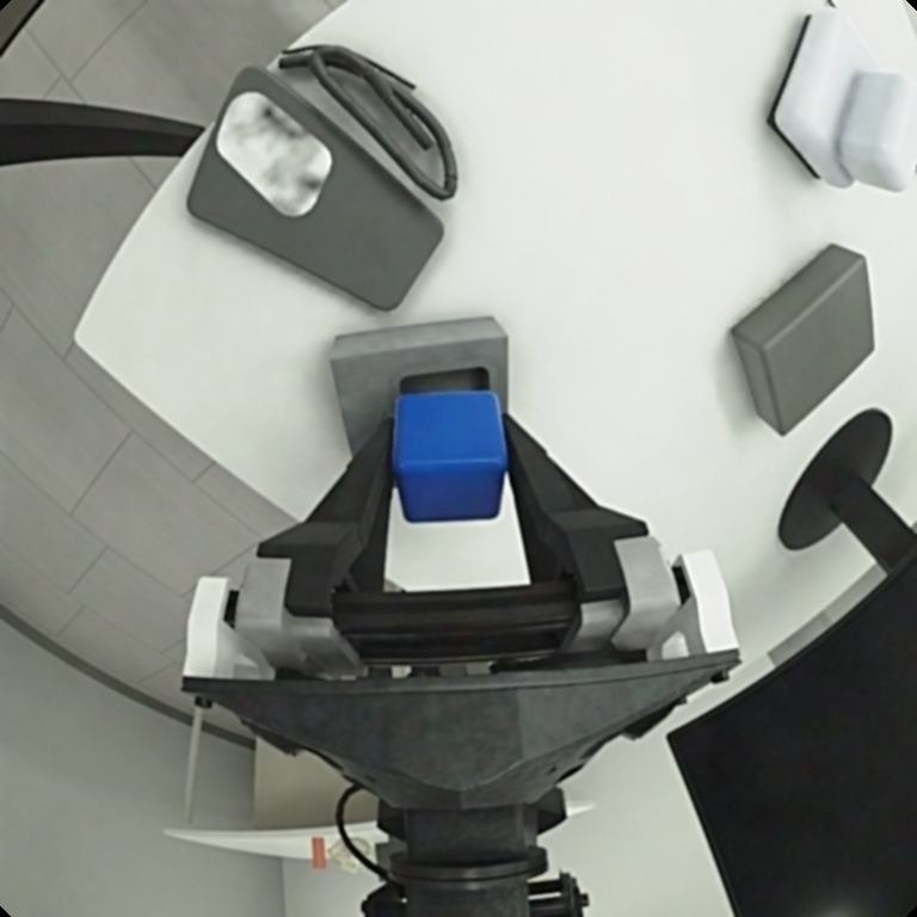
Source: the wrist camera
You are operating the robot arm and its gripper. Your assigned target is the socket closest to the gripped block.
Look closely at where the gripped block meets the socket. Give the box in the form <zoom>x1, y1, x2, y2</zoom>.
<zoom>350, 320, 560, 530</zoom>
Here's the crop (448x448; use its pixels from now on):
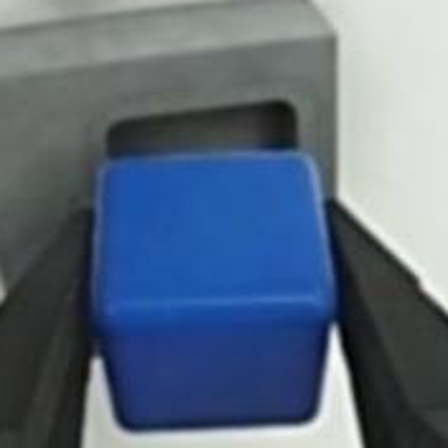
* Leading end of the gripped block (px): [208, 219]
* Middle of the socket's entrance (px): [207, 193]
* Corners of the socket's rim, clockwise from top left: [102, 121], [297, 97], [300, 257], [125, 282]
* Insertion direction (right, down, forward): [-0.16, -0.58, 0.80]
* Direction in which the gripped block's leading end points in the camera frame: [-0.05, -0.78, 0.63]
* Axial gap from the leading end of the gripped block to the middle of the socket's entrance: 1.81 cm
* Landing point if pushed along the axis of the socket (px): [196, 177]

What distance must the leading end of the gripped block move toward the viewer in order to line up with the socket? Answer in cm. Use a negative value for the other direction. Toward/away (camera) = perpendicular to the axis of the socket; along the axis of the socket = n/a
-0.47

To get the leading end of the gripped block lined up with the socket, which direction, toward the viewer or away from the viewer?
Away

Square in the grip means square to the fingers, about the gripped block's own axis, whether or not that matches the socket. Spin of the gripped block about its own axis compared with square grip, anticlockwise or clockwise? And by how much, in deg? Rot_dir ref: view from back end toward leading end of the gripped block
Clockwise, 1.9°

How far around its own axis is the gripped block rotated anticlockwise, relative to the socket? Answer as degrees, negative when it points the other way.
-1.4

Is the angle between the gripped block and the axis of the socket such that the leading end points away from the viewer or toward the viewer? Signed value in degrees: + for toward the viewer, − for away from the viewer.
+13.5

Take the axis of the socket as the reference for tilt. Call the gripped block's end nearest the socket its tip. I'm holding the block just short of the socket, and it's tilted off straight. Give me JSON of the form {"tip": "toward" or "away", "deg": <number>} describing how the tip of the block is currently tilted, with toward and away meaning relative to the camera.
{"tip": "toward", "deg": 13.5}

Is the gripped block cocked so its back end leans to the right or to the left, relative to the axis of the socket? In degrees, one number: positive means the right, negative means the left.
-9.4

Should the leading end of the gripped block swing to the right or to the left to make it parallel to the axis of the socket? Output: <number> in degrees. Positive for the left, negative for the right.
+9.4
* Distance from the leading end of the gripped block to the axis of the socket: 0.49 cm
